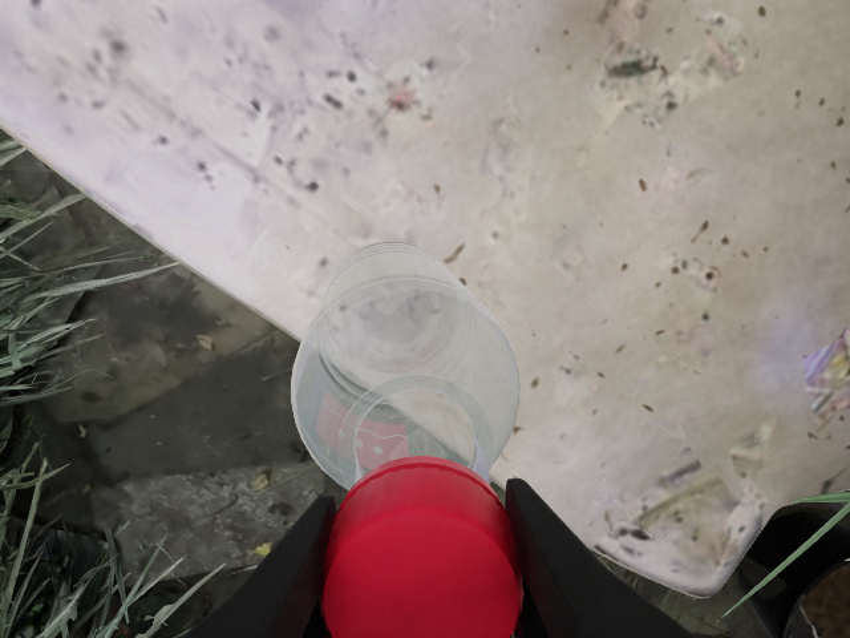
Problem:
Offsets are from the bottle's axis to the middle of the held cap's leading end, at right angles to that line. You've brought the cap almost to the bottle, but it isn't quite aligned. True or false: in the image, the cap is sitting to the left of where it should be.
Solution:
True

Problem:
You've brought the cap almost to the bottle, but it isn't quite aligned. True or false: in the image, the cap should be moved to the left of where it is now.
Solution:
False

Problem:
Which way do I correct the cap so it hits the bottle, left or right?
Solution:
right

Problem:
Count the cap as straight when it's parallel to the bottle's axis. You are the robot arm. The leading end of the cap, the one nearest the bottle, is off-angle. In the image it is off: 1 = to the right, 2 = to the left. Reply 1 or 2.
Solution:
1

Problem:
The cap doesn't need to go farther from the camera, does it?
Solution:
No, it doesn't.
